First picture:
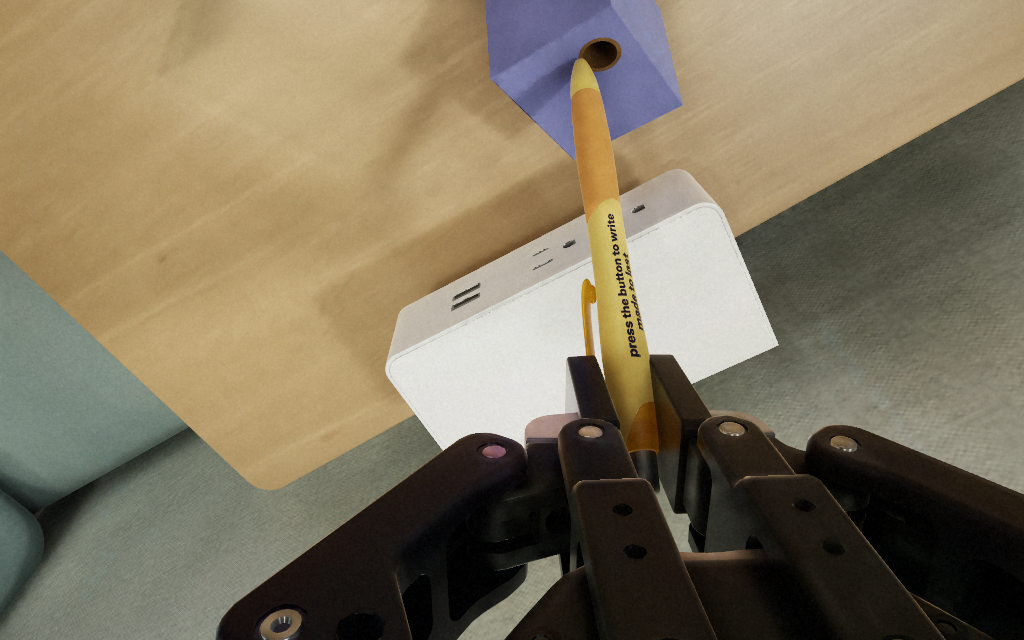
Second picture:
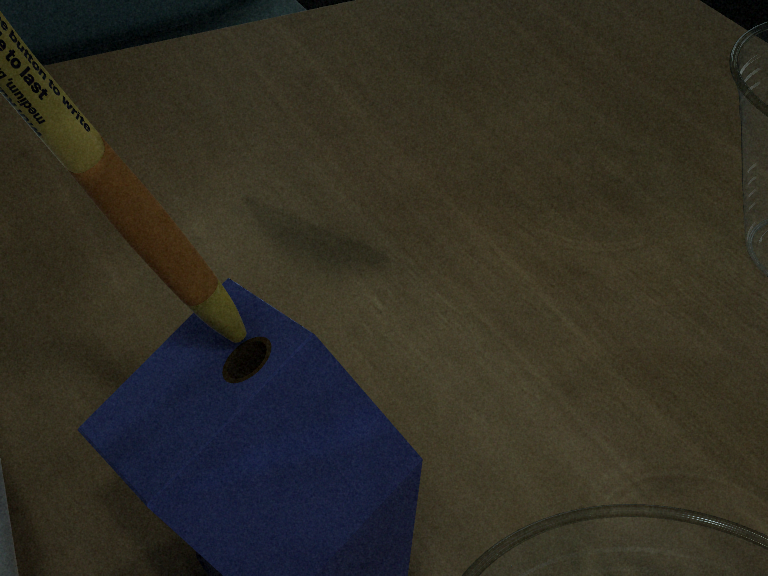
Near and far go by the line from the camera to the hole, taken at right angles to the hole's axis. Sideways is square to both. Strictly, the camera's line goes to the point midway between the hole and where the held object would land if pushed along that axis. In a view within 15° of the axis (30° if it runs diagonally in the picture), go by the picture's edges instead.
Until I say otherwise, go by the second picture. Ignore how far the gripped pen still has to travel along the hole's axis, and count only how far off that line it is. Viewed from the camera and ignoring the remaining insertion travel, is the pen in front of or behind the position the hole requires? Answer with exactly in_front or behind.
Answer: behind
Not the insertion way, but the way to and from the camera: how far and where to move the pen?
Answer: 6.0 mm closer to the camera
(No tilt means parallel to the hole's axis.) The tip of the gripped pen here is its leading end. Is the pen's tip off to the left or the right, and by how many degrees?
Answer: The left, 2°
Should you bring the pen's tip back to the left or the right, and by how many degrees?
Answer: The right, 2°
